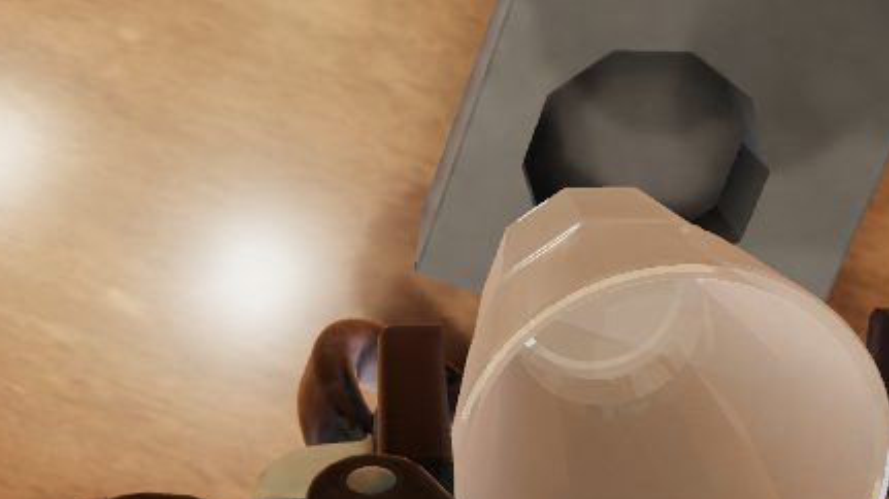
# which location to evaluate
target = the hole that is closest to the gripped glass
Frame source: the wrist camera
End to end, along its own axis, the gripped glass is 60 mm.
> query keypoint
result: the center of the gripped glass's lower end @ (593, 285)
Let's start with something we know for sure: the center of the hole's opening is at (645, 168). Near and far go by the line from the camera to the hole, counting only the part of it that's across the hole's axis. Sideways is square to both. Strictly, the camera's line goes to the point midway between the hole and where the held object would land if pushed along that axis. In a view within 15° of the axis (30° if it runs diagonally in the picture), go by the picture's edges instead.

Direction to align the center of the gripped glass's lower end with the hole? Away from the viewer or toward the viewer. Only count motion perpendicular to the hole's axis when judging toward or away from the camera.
Toward
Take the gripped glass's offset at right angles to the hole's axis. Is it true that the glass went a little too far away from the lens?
Yes
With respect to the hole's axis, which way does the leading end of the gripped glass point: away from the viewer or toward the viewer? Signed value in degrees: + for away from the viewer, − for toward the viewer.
-5
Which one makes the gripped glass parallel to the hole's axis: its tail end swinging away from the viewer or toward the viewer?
Toward
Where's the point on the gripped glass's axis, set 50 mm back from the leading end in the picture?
(656, 434)
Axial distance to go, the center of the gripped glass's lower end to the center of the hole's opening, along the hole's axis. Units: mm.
Unclear from nearly end-on: about 25 to 52 mm. A side view would help.
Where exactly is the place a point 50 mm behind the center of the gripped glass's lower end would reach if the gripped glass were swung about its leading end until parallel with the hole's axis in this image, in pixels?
(630, 409)
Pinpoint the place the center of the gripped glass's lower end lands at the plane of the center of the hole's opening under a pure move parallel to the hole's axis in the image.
(571, 210)
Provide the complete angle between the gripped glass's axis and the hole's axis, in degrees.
6°
